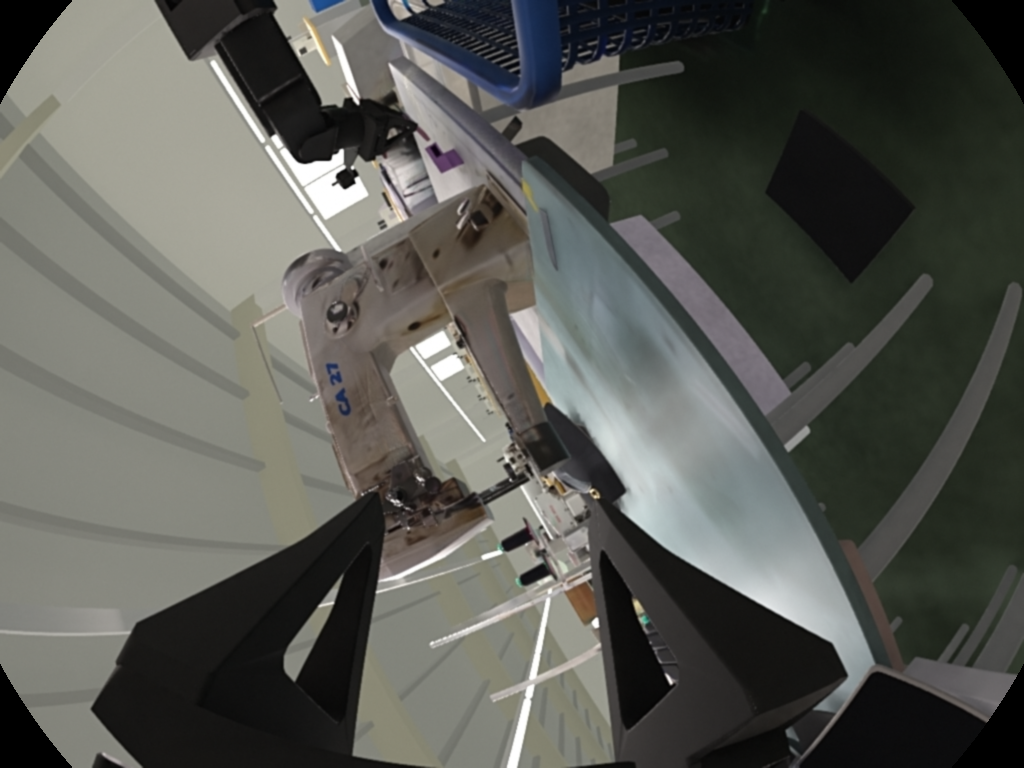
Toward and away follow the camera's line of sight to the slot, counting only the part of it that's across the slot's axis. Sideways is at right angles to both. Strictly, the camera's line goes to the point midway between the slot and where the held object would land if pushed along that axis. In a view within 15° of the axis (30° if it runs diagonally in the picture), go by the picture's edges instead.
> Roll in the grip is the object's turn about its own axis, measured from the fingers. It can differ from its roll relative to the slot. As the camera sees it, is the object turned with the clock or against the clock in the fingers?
with
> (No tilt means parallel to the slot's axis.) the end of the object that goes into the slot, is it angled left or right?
right
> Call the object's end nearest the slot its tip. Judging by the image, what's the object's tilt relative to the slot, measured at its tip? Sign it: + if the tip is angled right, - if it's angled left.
7°
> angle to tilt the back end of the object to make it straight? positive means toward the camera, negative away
-2°
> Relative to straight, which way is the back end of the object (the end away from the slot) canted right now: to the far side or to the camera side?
Camera side
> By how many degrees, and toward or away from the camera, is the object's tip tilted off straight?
2 degrees, away from the camera.
